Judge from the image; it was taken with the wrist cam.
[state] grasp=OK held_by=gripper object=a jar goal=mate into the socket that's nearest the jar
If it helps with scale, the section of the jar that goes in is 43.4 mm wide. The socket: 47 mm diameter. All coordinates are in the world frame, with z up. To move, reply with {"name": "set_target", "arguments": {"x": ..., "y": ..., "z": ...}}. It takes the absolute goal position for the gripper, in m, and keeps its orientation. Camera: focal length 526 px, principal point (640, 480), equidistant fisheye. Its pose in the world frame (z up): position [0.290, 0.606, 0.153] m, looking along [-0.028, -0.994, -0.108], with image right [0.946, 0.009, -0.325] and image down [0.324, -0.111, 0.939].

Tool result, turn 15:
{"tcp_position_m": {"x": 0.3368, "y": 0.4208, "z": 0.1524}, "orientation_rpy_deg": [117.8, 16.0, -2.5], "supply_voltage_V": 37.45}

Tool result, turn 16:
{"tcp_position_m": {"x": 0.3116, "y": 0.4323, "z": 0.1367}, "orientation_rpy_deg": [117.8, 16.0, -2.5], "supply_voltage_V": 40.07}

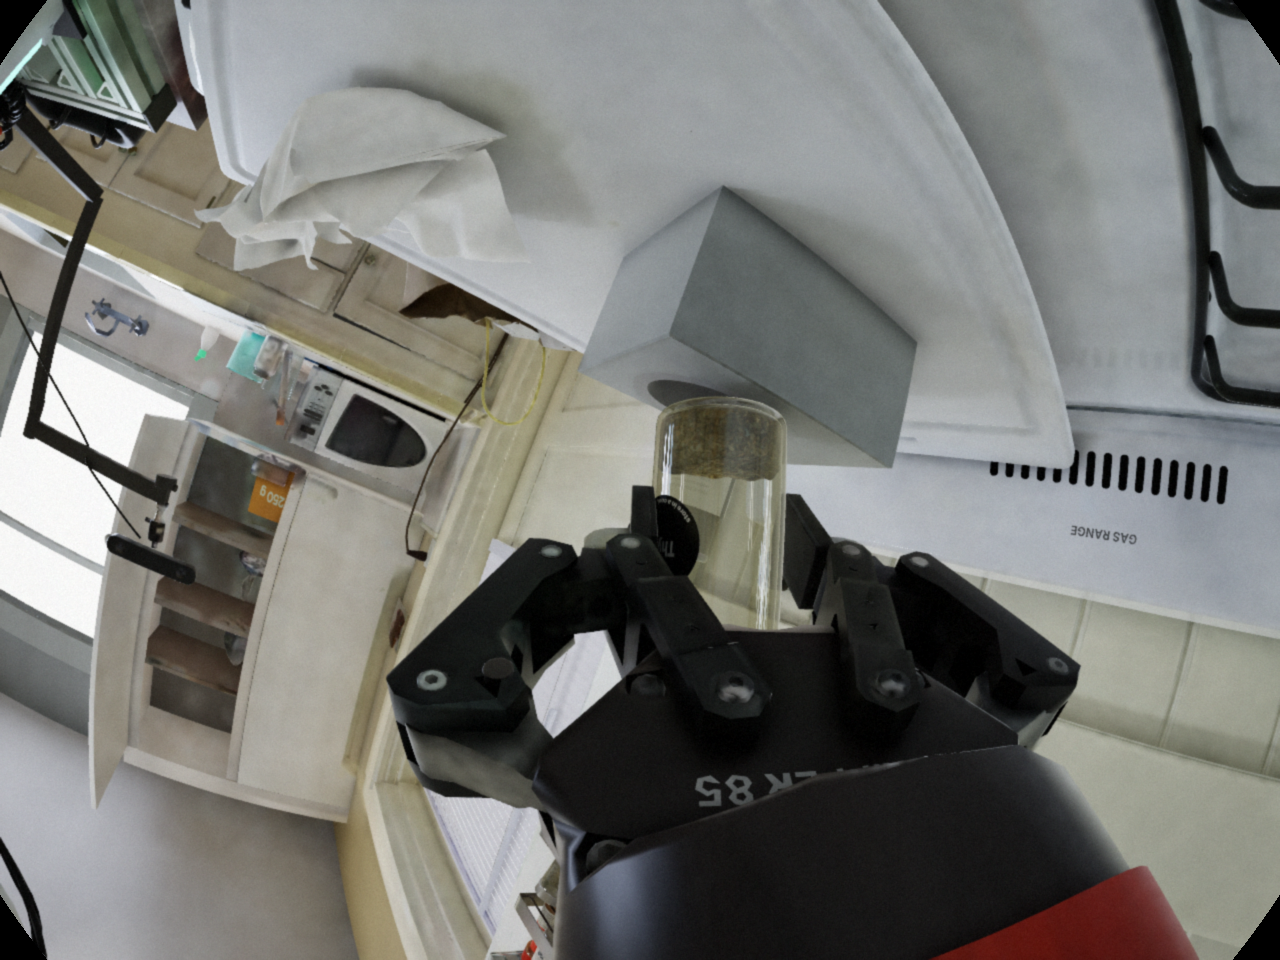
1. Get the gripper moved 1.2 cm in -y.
{"name": "set_target", "arguments": {"x": 0.3116, "y": 0.4203, "z": 0.1367}}
